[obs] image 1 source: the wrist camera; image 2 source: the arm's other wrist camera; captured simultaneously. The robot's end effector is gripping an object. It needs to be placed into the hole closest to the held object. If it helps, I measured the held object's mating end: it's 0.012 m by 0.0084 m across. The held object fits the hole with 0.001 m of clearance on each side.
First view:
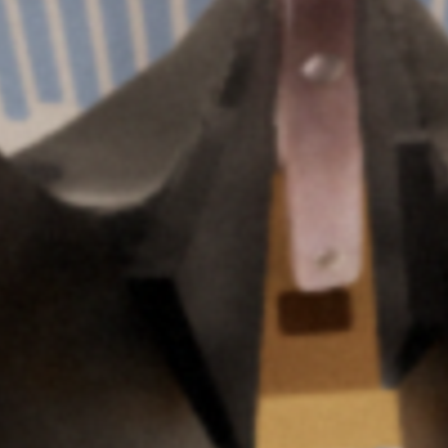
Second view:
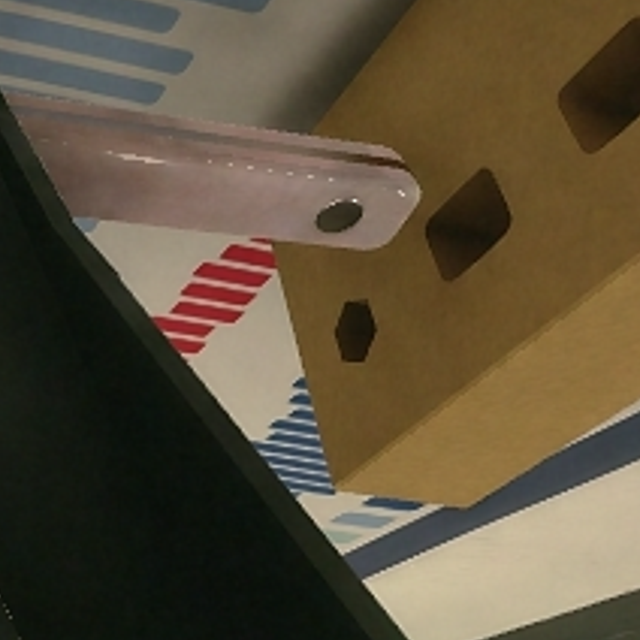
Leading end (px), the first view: (324, 276)
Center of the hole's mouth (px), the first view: (315, 311)
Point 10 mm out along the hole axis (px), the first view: (314, 279)
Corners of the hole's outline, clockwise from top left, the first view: (275, 292), (349, 287), (355, 331), (279, 337)
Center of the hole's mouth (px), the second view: (466, 225)
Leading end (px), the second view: (404, 202)
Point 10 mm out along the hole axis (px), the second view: (398, 212)
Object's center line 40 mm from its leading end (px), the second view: (109, 165)
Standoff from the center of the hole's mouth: 10.4 mm
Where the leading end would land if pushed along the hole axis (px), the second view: (475, 216)
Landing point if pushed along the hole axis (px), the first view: (325, 310)

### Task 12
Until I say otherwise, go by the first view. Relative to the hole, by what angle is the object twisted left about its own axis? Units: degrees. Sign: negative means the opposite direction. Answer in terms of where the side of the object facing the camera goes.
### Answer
-8.5

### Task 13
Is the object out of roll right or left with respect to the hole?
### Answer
Right

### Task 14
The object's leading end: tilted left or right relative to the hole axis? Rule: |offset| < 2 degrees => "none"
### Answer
none

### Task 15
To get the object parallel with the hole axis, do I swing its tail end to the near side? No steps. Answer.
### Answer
No

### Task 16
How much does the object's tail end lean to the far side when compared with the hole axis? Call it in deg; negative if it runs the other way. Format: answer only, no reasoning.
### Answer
-3.9

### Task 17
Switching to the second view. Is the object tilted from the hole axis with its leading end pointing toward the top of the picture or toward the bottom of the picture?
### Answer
Up

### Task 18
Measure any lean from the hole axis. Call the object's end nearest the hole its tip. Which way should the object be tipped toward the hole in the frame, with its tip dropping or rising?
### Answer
dropping
